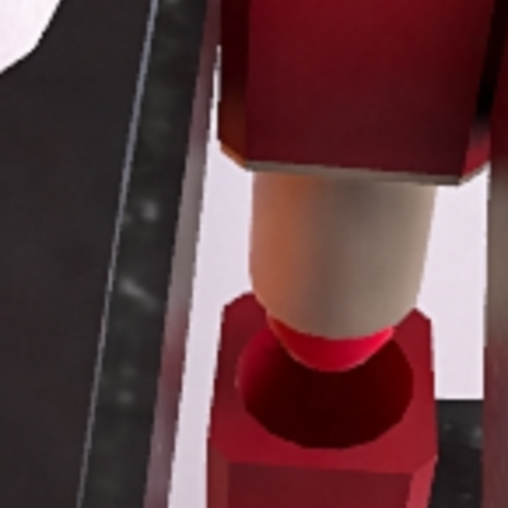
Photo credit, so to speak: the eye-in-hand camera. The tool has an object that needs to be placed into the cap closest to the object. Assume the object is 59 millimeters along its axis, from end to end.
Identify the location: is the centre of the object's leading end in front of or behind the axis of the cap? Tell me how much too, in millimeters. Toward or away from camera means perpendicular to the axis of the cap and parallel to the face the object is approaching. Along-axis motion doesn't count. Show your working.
Leading end at (327, 345), cap at (325, 377)
Gap along the axis ≈ 2.4 mm
Pushed straight in, it lands at (326, 361)
Its miss has a component of 15.4 px away from the viewer
Scale that way ≈ 8.17 px/mm
Offset = 15.4 / 8.17 = 1.9 mm
Final answer: 1.9 mm behind
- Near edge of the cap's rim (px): (317, 450)
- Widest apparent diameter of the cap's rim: 177 px
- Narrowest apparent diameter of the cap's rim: 137 px
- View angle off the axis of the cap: 40°
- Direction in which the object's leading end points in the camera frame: [-0.07, 0.77, 0.63]
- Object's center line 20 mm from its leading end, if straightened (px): (344, 187)
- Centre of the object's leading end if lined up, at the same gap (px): (326, 360)
